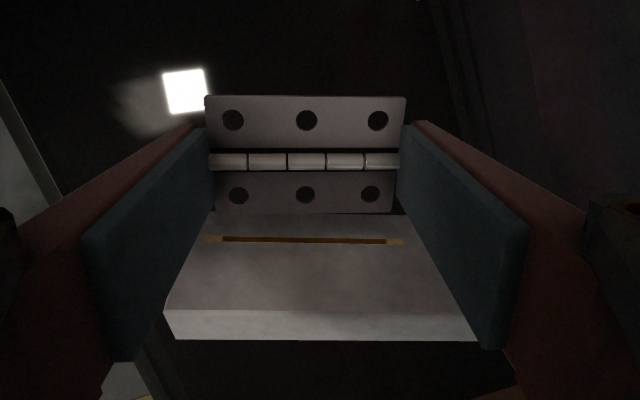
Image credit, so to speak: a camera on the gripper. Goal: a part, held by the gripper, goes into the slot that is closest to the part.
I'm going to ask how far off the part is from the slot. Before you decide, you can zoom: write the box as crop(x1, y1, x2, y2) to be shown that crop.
crop(130, 0, 480, 350)
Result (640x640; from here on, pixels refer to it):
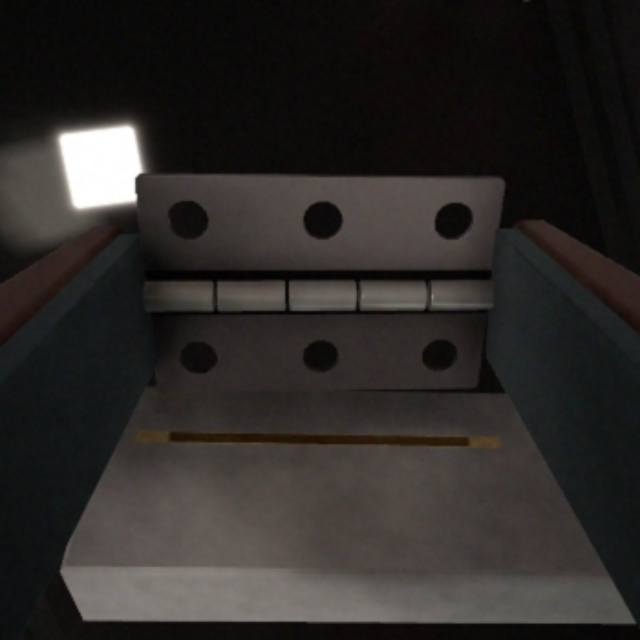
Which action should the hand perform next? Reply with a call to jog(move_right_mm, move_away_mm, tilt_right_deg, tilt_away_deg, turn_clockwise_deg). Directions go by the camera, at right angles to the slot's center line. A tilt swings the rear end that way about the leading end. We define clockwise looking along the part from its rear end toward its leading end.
jog(0.3, -0.2, 1, -17, 3)
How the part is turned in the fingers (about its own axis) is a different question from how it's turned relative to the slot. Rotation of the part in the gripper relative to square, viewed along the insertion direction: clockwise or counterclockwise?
Counterclockwise
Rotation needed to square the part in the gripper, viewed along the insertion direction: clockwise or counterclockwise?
Clockwise
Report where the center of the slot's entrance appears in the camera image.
[320, 439]
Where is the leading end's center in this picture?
[320, 389]
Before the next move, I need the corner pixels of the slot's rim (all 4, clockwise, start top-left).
[169, 432], [468, 437], [470, 446], [167, 441]
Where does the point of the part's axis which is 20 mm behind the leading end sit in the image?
[322, 267]
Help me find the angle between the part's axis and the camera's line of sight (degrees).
59
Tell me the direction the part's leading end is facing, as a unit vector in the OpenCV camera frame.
[-0.03, 0.87, 0.49]
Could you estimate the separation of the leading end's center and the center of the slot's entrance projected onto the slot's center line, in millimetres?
12
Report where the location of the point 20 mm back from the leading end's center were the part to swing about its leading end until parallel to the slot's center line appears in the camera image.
[322, 290]
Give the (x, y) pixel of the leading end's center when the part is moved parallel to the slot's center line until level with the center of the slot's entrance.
[318, 438]
